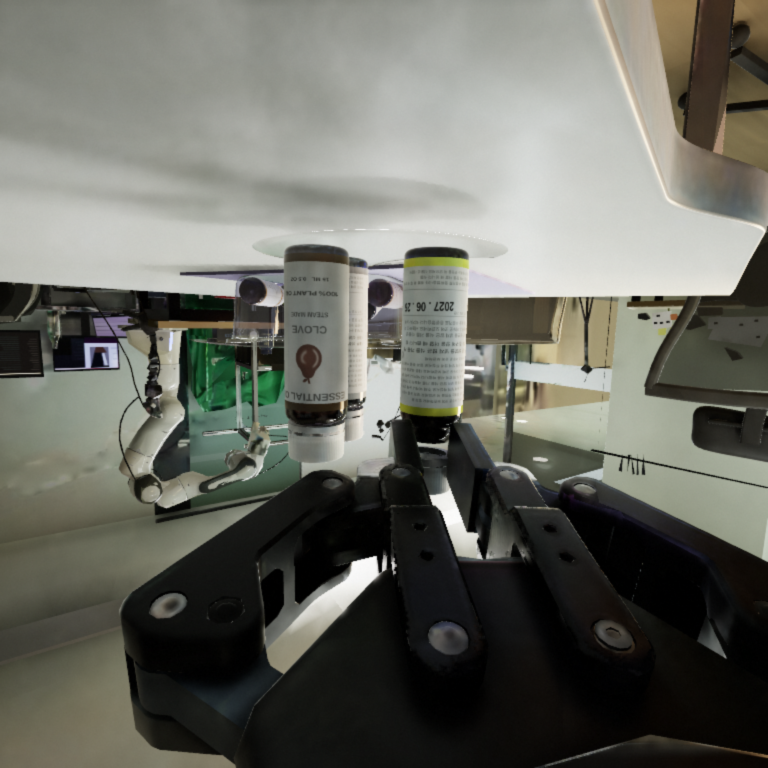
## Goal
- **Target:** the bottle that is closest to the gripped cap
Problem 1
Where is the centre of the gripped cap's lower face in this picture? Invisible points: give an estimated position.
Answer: (424, 451)

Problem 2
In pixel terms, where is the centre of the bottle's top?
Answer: (429, 438)

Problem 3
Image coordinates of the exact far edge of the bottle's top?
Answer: (430, 433)

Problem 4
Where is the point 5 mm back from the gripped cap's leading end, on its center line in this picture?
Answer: (424, 464)

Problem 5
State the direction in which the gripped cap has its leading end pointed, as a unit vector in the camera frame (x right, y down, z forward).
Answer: [0.05, -0.99, -0.09]

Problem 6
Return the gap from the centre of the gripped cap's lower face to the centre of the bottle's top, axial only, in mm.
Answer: 5.3 mm

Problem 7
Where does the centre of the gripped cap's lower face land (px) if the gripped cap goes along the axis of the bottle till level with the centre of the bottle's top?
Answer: (425, 438)

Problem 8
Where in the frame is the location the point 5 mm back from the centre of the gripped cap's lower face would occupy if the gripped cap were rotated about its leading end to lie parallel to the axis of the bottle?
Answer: (424, 464)

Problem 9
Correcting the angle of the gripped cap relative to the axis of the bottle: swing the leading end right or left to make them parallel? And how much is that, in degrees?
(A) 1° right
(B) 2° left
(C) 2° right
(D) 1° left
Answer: B

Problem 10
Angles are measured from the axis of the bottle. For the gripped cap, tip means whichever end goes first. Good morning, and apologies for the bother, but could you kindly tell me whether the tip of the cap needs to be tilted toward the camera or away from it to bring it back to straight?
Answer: Toward
